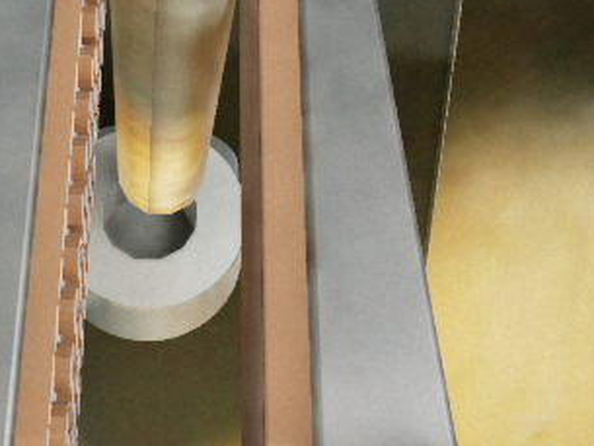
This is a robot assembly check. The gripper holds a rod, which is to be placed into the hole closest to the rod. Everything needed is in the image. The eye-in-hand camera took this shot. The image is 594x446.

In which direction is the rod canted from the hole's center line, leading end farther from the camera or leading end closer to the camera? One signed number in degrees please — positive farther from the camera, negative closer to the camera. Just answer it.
11
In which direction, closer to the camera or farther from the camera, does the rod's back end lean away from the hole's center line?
Closer
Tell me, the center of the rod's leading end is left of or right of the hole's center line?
Right
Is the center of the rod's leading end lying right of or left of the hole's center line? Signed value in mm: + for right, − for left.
2
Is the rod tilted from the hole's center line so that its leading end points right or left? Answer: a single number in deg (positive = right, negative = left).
0
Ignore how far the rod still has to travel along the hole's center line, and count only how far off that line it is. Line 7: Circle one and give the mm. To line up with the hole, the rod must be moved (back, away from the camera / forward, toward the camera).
Forward, toward the camera, 5 mm
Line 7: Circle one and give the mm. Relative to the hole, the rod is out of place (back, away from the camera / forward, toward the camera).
Back, away from the camera, 5 mm
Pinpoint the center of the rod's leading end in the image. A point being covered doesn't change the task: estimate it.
(161, 172)
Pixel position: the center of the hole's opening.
(149, 213)
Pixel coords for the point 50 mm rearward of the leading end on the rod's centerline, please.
(167, 73)
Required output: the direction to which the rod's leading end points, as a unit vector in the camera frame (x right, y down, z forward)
[-0.05, 0.38, 0.93]
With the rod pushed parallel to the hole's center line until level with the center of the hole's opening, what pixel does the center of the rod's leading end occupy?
(160, 185)
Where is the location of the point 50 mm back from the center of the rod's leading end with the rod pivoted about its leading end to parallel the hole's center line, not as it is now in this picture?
(166, 3)
